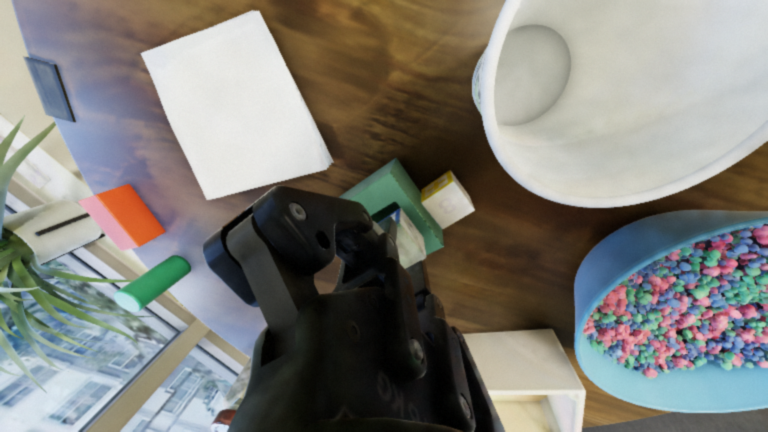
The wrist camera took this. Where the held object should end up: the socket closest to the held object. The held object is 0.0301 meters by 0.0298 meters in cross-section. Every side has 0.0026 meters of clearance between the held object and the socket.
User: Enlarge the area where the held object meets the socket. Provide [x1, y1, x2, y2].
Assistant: [350, 150, 470, 270]
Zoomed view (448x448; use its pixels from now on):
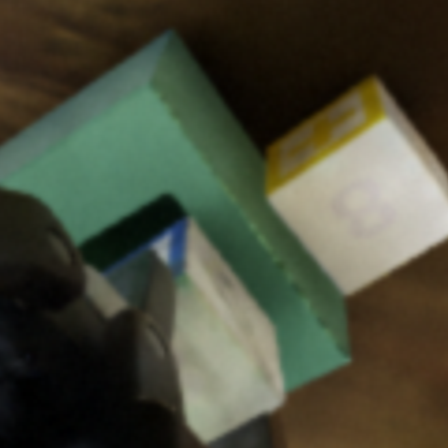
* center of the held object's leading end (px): (173, 309)
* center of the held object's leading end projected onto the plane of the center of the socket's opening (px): (174, 302)
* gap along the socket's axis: 3.2 mm
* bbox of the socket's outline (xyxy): [32, 189, 267, 392]
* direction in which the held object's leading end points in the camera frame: [0.09, -0.34, 0.94]
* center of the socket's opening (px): (149, 297)
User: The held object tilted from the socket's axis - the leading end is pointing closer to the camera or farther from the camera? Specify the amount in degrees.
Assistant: 8° farther
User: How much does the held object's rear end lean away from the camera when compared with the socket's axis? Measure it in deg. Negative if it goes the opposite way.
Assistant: -8
